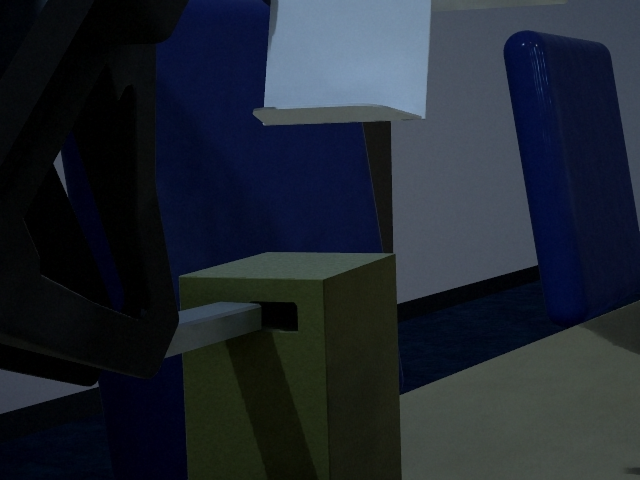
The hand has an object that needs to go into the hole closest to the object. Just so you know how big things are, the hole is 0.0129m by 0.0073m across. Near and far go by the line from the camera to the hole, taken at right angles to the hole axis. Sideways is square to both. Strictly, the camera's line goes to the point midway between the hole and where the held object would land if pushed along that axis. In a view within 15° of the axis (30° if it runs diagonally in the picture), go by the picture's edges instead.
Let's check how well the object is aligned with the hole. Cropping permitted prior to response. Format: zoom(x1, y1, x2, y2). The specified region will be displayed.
zoom(120, 220, 350, 450)
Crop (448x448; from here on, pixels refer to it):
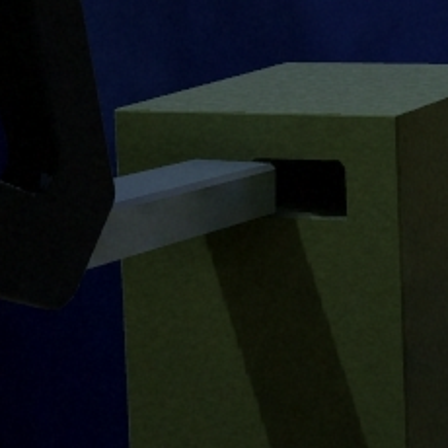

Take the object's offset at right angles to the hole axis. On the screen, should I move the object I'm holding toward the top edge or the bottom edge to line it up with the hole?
bottom

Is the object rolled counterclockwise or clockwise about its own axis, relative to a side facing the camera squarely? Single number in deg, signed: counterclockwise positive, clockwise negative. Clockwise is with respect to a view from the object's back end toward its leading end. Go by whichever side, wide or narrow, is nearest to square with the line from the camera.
-16

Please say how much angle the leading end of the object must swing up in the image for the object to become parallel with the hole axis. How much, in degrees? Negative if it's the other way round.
3

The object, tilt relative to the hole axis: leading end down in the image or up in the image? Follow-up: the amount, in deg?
3° down

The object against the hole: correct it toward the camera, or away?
toward the camera

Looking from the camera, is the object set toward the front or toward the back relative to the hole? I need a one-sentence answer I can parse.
It is set toward the back.
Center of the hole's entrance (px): (297, 188)
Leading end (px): (232, 185)
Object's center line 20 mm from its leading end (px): (155, 206)
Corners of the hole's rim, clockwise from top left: (248, 157), (345, 160), (347, 220), (250, 216)
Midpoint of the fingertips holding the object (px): (22, 259)
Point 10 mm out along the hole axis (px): (262, 202)
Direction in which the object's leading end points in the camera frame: [0.38, -0.06, 0.92]
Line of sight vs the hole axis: 26°
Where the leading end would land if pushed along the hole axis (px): (236, 184)
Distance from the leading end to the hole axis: 8.3 mm
